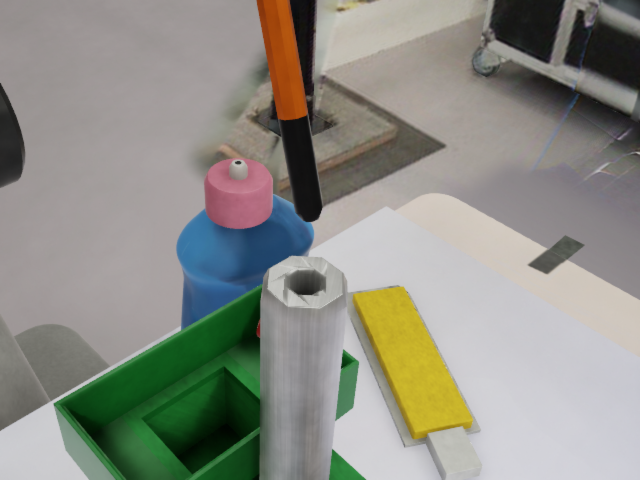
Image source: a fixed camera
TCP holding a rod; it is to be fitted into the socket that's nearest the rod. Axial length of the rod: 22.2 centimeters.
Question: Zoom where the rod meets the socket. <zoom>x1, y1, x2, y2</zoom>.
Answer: <zoom>170, 100, 420, 350</zoom>
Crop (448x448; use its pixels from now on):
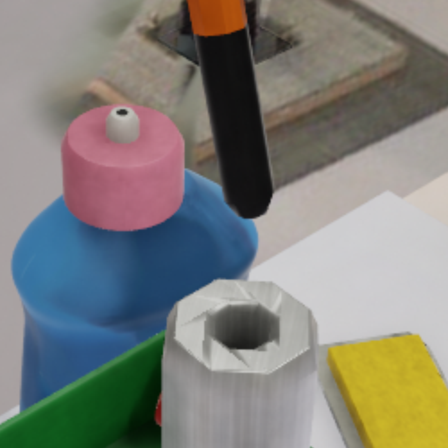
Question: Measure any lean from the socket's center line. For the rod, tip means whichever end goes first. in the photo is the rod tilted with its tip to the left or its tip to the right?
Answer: right
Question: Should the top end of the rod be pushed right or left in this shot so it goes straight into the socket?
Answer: Right.
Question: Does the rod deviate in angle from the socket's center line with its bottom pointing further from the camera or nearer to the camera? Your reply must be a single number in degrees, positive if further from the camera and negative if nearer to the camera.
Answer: -15
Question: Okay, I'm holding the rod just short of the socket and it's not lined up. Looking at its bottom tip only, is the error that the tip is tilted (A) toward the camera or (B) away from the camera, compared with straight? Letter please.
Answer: A
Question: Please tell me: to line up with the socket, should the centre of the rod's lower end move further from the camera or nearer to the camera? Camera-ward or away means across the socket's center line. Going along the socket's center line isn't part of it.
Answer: further
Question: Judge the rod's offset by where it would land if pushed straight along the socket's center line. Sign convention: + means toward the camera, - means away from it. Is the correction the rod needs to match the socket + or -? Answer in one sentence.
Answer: The correction is -.
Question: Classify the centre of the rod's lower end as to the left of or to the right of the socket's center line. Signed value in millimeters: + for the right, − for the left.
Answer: +0.6
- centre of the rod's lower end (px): [252, 214]
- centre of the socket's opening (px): [242, 323]
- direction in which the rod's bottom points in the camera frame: [0.15, 0.90, 0.41]
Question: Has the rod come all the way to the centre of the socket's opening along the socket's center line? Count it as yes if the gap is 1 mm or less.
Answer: no
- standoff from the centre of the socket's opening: 22.0 mm
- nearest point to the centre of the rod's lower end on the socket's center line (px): [249, 210]
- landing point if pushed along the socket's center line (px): [246, 326]
